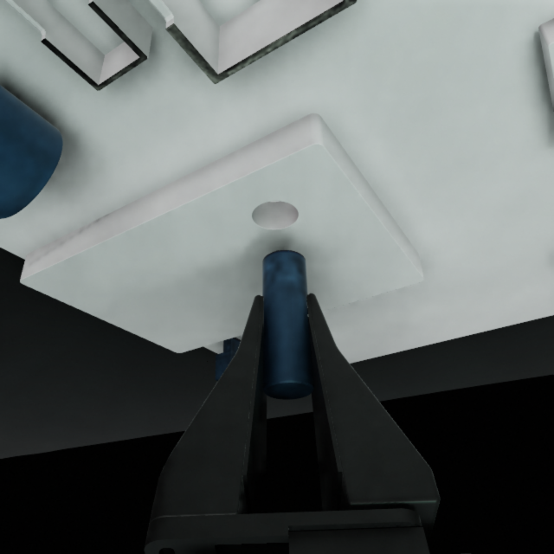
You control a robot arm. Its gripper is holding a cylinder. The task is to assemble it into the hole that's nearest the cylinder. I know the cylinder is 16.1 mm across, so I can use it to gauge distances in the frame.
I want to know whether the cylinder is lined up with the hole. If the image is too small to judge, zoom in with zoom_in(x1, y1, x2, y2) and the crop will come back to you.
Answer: zoom_in(70, 100, 400, 430)
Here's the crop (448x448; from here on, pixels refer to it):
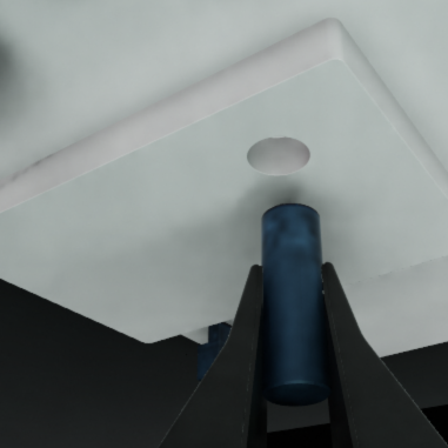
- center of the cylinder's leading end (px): (290, 219)
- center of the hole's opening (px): (278, 157)
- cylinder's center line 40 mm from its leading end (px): (295, 356)
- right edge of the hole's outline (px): (310, 155)
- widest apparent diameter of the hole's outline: 62 px
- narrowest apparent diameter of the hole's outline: 38 px
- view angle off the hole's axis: 53 deg
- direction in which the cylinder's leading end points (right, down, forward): [-0.02, -0.84, 0.54]
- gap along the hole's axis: 15.6 mm
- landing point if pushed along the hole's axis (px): (288, 172)
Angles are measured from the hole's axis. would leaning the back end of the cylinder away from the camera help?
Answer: yes
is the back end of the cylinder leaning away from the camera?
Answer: no
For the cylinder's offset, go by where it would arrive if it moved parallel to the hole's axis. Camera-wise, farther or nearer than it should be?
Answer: Farther
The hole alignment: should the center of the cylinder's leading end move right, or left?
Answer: left
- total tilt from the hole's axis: 3 deg
